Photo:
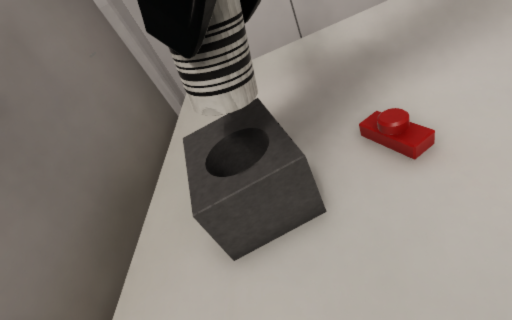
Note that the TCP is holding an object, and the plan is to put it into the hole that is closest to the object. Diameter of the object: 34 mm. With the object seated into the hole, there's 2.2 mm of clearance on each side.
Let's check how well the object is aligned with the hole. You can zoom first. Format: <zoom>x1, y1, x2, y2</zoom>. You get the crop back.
<zoom>140, 40, 350, 250</zoom>
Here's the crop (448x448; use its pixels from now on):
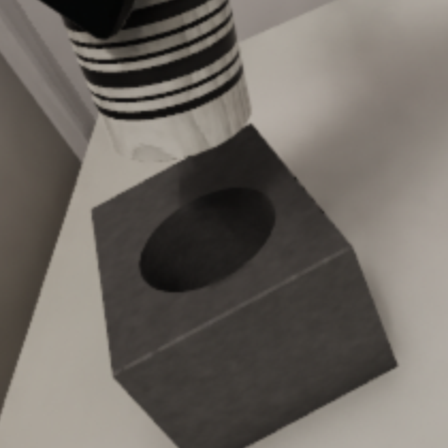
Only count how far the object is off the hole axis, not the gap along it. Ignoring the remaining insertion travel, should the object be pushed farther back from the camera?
No.
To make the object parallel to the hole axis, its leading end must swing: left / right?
Right
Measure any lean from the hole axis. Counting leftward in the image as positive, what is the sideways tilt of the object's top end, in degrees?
-11°
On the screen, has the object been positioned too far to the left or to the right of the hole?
It has been positioned too far to the right.
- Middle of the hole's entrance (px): x=205, y=236
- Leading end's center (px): x=180, y=123
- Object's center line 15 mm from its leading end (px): x=162, y=61
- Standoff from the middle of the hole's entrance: 27.7 mm
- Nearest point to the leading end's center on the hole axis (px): x=153, y=148
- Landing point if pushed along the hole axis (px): x=228, y=211
